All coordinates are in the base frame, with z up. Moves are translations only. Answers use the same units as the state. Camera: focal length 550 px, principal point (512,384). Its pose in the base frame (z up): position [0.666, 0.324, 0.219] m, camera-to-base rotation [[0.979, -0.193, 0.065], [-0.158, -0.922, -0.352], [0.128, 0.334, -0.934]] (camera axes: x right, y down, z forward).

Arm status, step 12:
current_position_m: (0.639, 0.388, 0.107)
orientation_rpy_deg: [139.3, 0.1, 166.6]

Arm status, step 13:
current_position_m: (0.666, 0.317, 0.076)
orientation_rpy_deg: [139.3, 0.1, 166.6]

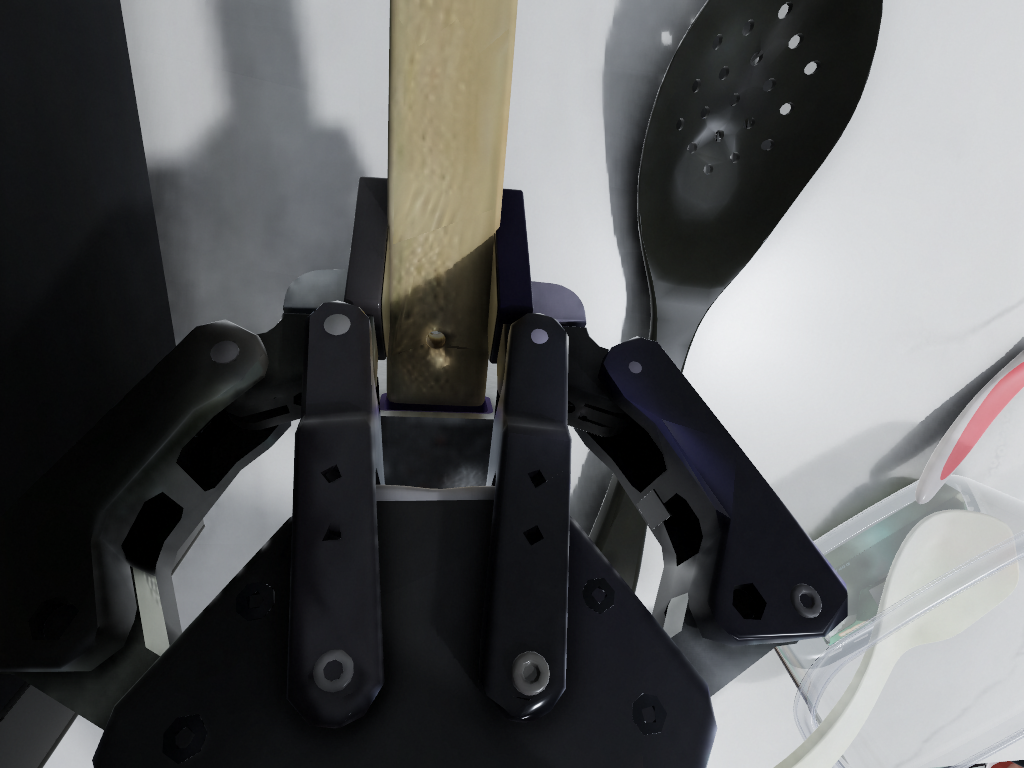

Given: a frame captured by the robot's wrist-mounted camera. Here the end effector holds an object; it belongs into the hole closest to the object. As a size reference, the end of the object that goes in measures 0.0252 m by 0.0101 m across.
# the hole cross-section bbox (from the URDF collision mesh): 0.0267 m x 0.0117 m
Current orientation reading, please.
[139.3, 0.1, 166.6]
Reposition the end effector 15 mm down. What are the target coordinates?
(0.666, 0.317, 0.061)
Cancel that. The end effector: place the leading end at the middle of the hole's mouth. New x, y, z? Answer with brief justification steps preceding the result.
Now at (0.666, 0.317, 0.076)
Move by (0.000, -0.001, 0.000)
x: 0.666 + 0.000 = 0.666
y: 0.317 - 0.001 = 0.316
z: 0.076 + 0.000 = 0.076
=> (0.666, 0.316, 0.076)
